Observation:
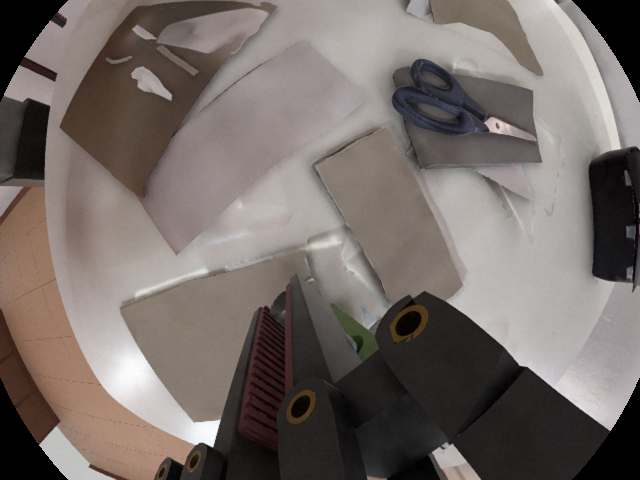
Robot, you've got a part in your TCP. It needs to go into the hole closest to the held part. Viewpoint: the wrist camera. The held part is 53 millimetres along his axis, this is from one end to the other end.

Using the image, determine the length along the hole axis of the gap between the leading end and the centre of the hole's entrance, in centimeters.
0.22

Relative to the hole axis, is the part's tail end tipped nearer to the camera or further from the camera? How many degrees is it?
15° nearer

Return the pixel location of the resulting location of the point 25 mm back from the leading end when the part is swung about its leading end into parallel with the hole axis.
(320,322)

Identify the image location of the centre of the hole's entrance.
(348,349)

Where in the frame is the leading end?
(347,351)

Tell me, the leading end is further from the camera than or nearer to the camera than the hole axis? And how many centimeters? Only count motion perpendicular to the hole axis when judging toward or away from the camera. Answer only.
0.46 cm nearer

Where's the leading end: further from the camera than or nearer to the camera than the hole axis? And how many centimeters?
0.46 cm nearer

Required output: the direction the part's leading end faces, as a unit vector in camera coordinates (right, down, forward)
[0.62, 0.66, 0.42]

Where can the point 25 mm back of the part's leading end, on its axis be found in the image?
(319,332)

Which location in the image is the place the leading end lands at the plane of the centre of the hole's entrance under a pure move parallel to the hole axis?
(349,353)

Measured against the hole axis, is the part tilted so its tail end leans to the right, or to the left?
left

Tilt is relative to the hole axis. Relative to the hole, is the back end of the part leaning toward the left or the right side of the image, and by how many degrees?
Toward the left side, 8 degrees

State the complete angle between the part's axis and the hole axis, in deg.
17
